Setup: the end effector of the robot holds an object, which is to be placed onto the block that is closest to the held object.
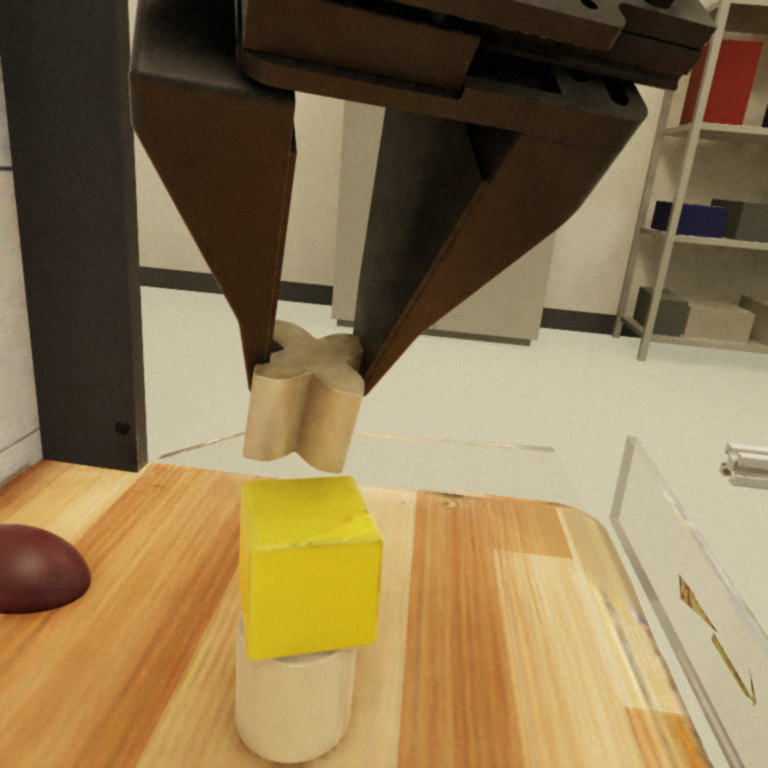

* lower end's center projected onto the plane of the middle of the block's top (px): (296, 466)
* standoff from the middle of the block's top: 9 mm
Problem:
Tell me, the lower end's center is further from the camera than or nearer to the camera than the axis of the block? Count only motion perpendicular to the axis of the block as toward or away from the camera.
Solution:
further
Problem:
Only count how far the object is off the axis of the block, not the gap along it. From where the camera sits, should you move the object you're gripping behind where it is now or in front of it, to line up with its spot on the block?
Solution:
In front
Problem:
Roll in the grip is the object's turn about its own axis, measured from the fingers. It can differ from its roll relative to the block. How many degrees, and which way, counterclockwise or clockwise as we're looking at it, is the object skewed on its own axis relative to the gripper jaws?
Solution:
13 degrees clockwise
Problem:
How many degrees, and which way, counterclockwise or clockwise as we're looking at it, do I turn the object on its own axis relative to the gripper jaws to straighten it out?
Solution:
13 degrees counterclockwise
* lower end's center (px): (298, 433)
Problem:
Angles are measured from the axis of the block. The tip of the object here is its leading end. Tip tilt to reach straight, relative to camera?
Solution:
18° toward the camera.
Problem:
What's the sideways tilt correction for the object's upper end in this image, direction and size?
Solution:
Left, 7°
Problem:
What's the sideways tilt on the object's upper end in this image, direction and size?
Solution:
Right, 7°
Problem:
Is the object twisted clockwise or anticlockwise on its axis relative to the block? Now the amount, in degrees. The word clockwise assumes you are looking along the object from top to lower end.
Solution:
clockwise, 13°
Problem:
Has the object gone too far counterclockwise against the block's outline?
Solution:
No
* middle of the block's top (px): (308, 506)
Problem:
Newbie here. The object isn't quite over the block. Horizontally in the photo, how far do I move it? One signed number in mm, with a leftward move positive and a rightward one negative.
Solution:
-3 mm
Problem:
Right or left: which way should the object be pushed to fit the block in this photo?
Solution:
It should be pushed to the right.
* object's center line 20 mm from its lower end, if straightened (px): (301, 358)
